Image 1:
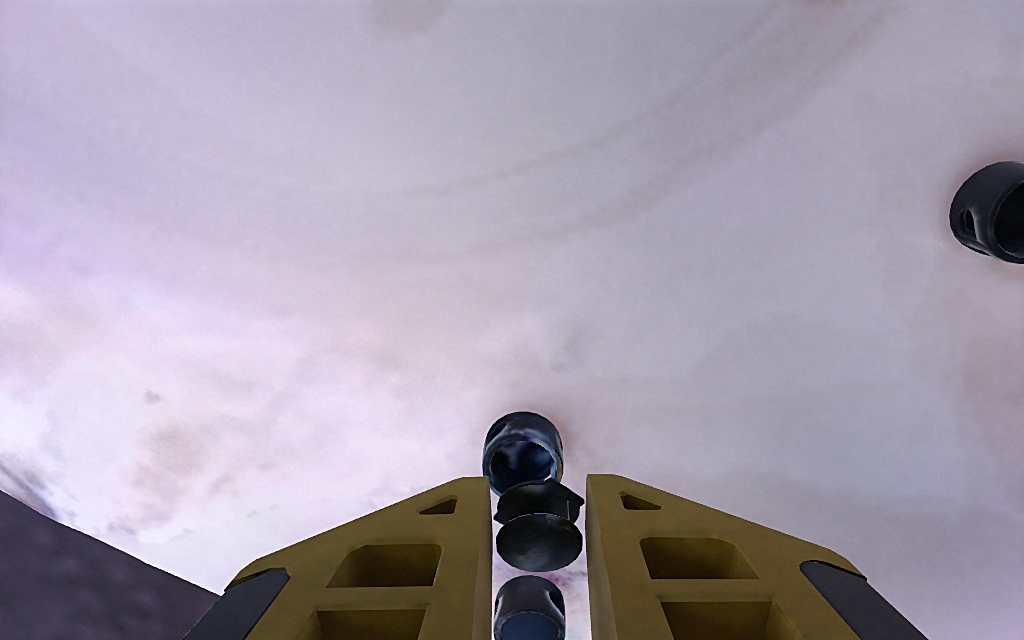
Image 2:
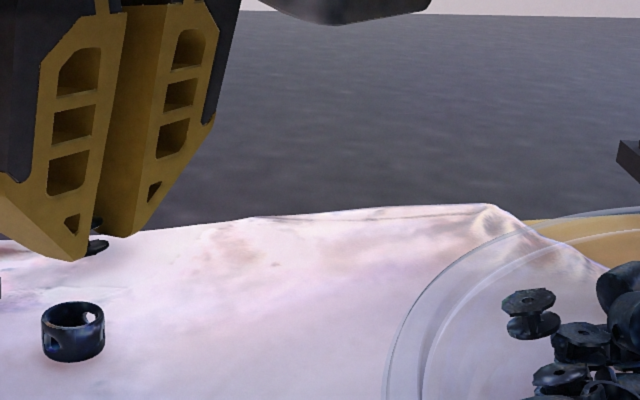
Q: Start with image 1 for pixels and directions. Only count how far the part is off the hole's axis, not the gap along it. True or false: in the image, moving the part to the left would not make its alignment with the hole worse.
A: True
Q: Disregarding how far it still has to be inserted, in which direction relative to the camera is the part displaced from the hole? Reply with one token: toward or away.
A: toward
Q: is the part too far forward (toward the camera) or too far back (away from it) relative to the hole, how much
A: too far forward, 8.5 mm
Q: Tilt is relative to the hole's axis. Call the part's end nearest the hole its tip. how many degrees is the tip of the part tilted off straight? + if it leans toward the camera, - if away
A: +15°
